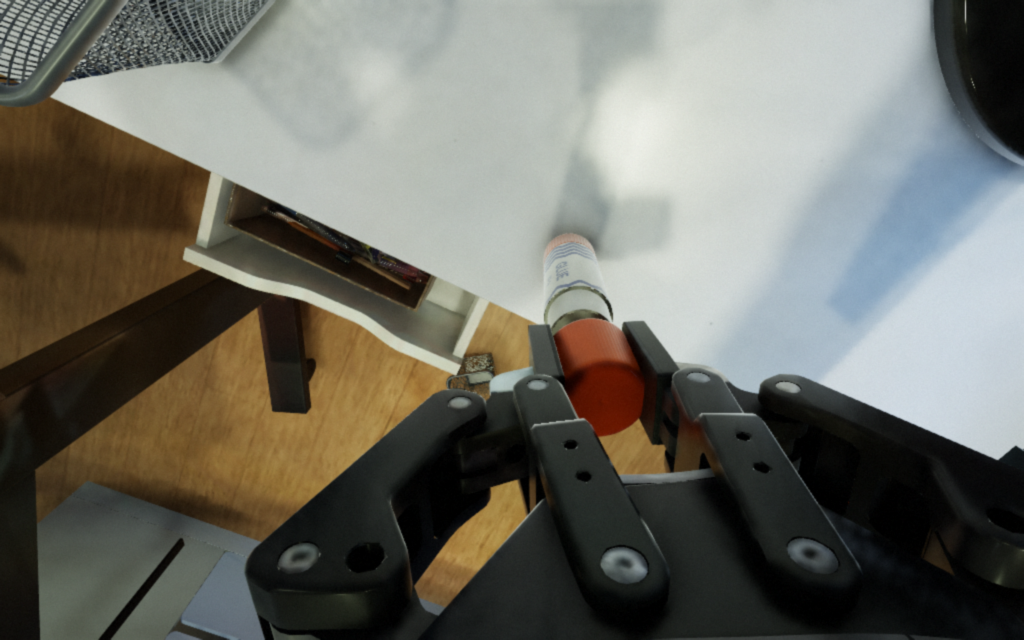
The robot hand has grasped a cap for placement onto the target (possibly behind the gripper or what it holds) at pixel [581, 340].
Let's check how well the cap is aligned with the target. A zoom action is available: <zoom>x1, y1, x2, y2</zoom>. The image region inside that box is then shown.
<zoom>460, 240, 650, 430</zoom>
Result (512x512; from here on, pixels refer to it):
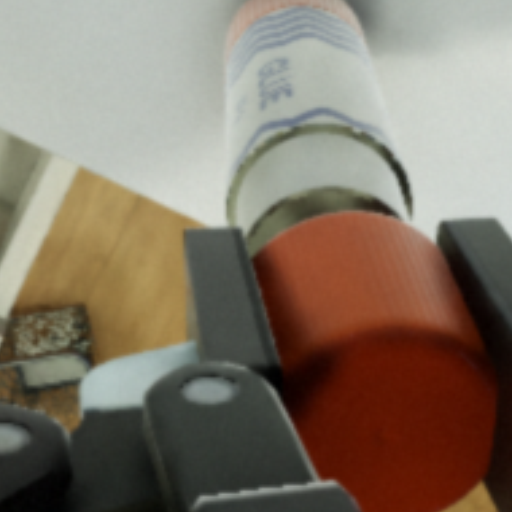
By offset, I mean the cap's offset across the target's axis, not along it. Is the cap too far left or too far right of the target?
right
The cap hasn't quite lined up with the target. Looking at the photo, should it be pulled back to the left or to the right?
It should be pulled back to the left.
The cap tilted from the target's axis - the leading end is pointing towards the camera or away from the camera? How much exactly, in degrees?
6° towards
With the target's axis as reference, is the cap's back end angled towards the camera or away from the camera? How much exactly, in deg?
6° away
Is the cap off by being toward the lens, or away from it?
Toward the lens, 2.8 mm.
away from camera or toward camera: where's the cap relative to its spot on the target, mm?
toward camera, 2.8 mm
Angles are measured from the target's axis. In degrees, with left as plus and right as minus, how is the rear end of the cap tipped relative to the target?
-5°
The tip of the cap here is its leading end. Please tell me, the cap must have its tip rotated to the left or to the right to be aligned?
To the right.
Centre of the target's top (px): [328, 269]
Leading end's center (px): [342, 310]
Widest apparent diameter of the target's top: 182 px
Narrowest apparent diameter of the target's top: 161 px
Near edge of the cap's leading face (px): [327, 212]
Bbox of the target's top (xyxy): [237, 186, 419, 348]
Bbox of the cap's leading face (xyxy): [229, 210, 455, 402]
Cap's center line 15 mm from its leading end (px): [366, 384]
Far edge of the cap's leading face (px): [355, 400]
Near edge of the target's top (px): [314, 187]
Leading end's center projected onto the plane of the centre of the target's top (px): [332, 249]
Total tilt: 8°
